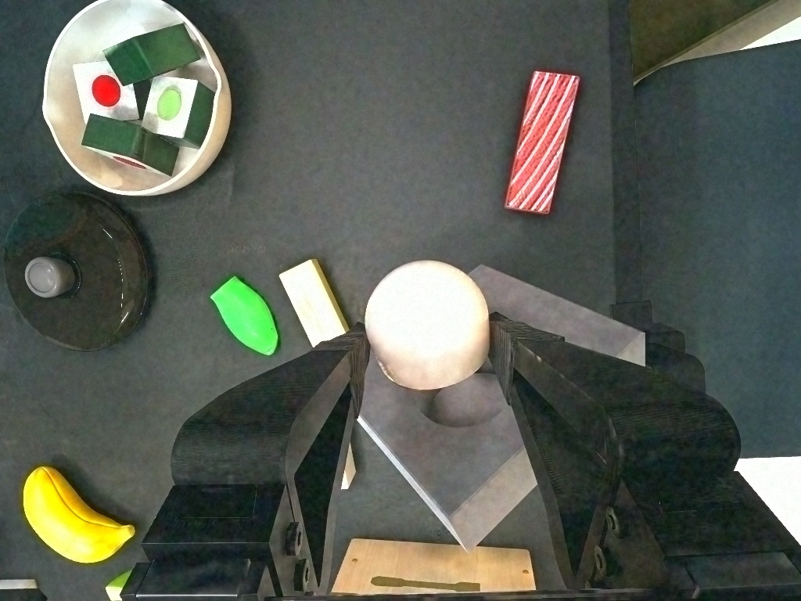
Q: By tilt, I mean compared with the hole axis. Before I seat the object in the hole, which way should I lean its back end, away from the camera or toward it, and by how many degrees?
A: Toward the camera, by 3 degrees.

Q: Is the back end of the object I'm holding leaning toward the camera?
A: No.

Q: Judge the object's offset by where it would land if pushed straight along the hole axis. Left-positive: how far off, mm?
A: 6 mm

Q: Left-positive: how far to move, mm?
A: -6 mm

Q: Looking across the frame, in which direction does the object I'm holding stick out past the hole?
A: To the left.

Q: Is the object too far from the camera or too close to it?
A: Too close to the camera, by 9 mm.

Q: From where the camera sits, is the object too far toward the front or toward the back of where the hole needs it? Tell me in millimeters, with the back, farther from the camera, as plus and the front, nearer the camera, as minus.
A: -9 mm

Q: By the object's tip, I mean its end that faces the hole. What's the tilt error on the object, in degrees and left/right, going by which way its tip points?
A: 7° left

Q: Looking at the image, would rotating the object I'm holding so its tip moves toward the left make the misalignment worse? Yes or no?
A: Yes
